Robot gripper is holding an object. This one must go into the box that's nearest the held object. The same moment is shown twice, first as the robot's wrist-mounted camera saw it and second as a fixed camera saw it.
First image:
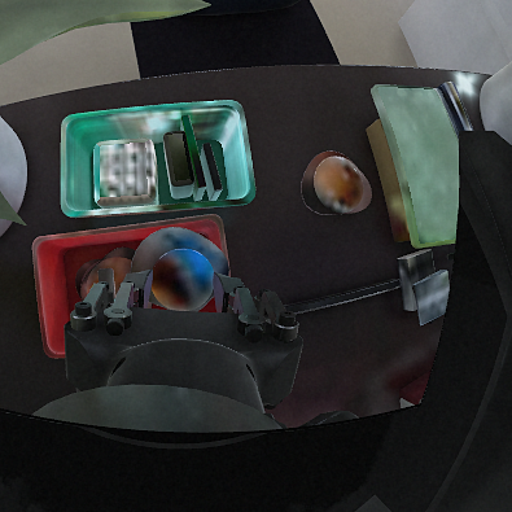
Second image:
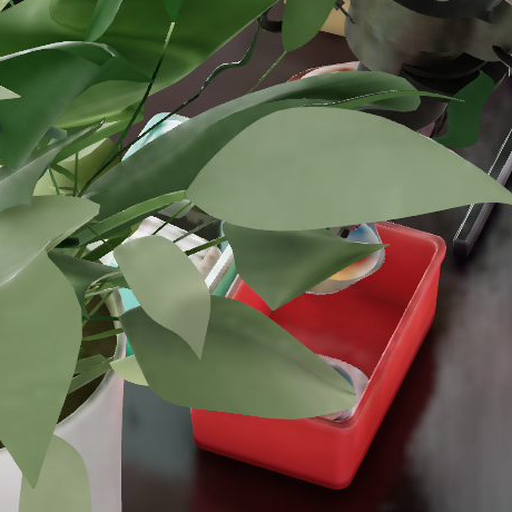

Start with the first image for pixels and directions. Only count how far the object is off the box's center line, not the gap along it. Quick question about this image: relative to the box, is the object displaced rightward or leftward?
It's displaced rightward.
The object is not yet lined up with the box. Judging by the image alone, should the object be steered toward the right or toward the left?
Toward the left
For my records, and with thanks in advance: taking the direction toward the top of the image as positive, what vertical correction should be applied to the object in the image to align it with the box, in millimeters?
-14.5 mm
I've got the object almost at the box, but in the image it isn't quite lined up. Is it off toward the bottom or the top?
top
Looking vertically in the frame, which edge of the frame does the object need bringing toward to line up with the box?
The bottom edge
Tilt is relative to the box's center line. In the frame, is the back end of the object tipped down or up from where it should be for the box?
down
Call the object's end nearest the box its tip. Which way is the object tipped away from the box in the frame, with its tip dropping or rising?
rising
